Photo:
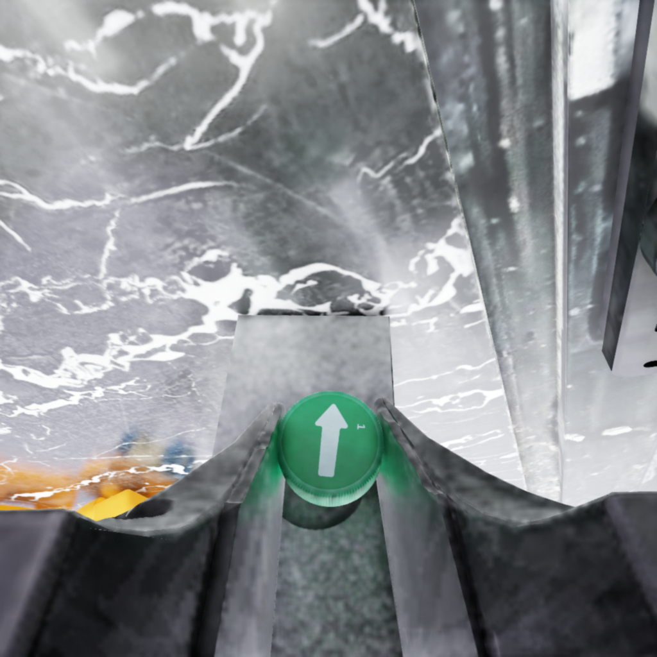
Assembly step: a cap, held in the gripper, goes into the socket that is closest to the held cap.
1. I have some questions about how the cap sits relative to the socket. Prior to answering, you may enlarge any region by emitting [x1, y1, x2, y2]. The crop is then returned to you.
[220, 400, 430, 610]
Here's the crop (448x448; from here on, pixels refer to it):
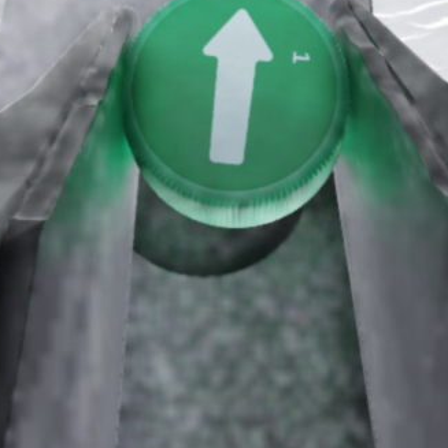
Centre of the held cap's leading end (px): (236, 113)
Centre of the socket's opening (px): (205, 164)
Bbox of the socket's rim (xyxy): [100, 64, 312, 276]
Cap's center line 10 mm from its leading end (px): (234, 91)
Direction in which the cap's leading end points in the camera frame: [0.02, 0.51, 0.86]
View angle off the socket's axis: 18.6 degrees
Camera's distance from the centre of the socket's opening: 15.8 cm
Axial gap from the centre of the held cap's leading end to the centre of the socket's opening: 19.4 mm
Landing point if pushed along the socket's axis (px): (239, 160)
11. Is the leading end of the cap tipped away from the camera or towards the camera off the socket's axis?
Away
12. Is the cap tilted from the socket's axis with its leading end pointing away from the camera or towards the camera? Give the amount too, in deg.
5.5 degrees away
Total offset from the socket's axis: 5.1 mm
